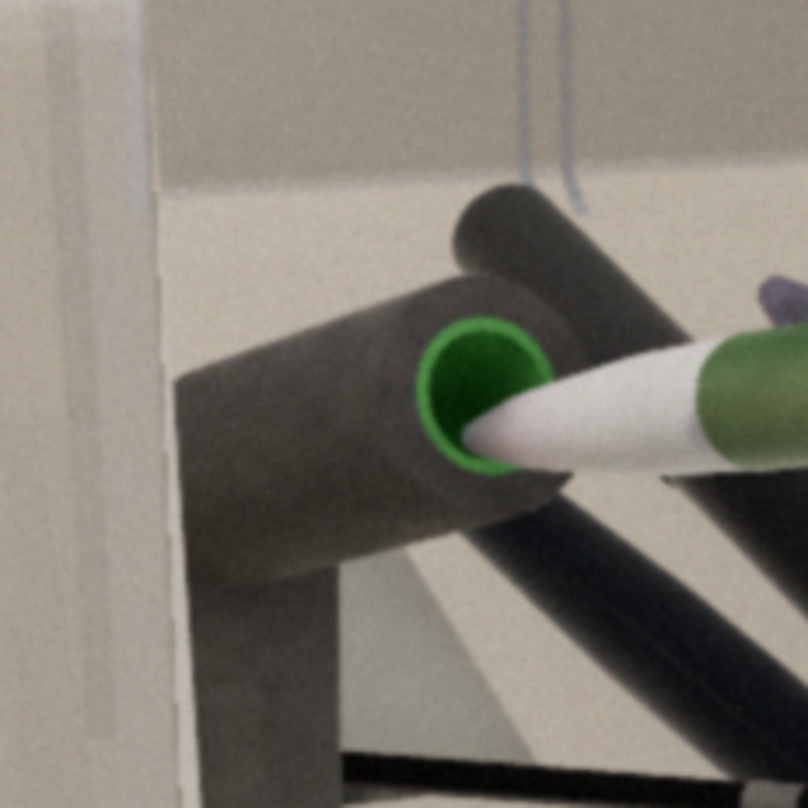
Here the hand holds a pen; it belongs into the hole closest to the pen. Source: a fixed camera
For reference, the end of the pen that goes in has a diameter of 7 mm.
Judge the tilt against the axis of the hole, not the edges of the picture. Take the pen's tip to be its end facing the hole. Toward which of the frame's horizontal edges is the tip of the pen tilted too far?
Toward the top edge
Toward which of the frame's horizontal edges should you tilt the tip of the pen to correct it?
Toward the bottom edge
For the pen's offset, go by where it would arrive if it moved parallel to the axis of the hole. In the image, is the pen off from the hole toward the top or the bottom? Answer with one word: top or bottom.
bottom
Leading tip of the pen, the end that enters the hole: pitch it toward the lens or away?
Away
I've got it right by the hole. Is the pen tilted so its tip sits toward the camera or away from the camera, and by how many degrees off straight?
Tip toward the camera, 5°
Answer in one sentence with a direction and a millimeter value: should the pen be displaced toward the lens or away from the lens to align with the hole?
It should be displaced 4 mm away from the lens.
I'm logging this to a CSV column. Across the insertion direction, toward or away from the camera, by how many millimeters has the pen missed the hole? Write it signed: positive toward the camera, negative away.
4
